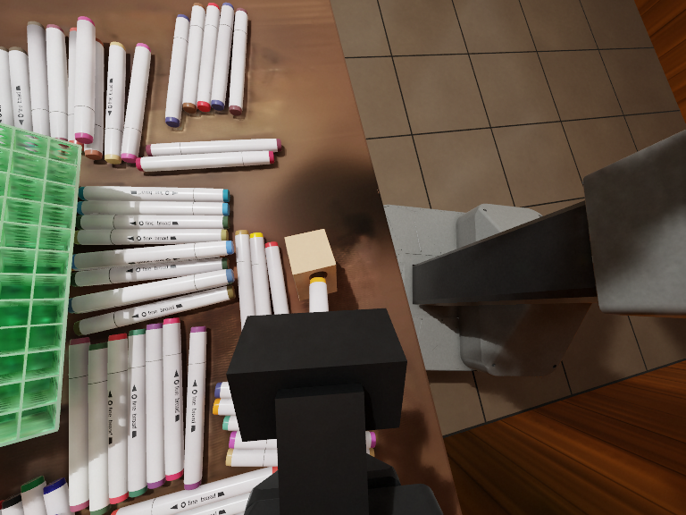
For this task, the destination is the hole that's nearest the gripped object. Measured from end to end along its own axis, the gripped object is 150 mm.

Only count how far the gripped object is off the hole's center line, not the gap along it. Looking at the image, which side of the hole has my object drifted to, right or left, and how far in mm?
Left, 1.4 mm

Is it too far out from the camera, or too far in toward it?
Too far out from the camera, 3.6 mm.

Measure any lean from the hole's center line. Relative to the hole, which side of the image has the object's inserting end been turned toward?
Right

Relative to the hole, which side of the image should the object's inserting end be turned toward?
Left

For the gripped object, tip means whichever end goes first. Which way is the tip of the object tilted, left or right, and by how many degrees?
Right, 11 degrees
